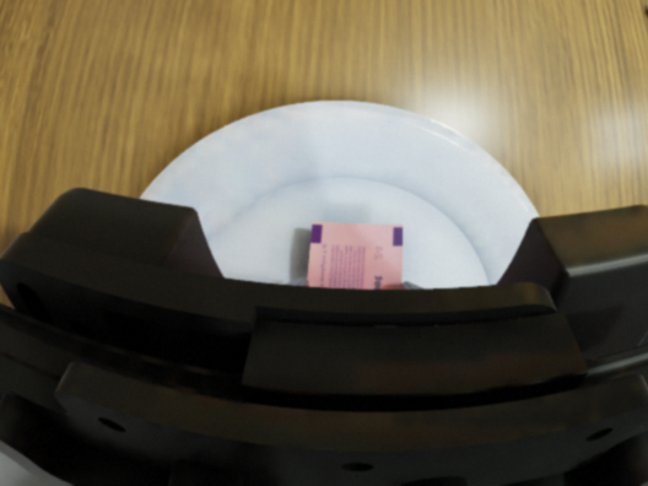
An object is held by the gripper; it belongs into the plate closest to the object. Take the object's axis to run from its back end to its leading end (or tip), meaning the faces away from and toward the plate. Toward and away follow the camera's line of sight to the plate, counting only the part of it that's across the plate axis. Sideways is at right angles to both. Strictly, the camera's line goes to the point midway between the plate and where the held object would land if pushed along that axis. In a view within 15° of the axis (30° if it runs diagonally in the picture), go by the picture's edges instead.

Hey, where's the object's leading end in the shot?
(354, 303)

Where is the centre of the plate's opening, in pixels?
(348, 334)

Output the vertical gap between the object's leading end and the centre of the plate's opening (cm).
0.78 cm

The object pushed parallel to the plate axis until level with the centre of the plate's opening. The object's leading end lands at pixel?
(350, 299)

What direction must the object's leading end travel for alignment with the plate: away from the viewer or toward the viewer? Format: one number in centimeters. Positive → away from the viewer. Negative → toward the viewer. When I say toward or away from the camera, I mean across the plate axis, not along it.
1.20

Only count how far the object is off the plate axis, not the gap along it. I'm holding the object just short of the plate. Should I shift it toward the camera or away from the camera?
I should shift it away from the camera.

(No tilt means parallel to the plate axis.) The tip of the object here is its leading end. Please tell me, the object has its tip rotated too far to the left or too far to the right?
Too far to the right.

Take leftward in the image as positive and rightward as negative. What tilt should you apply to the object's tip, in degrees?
8°
